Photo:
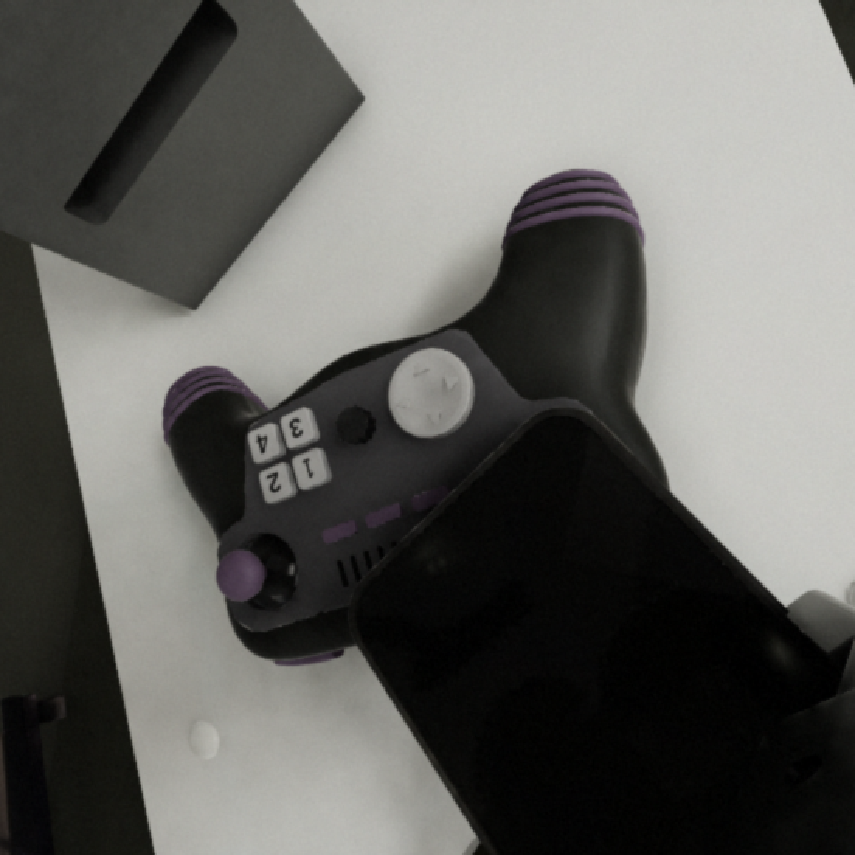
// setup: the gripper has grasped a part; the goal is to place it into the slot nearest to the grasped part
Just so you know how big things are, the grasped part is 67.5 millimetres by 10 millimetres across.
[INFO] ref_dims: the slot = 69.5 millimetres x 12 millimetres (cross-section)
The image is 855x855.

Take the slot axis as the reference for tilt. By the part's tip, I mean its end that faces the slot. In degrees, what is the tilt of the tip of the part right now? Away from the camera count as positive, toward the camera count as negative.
+7°
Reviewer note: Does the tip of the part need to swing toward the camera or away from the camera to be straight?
The tip needs to swing 7° toward the camera.
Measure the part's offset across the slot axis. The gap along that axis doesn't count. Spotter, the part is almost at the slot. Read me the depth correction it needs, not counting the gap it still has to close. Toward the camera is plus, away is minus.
-3.0 mm
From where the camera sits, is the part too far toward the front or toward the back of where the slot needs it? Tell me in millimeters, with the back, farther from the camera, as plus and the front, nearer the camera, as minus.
-3.0 mm
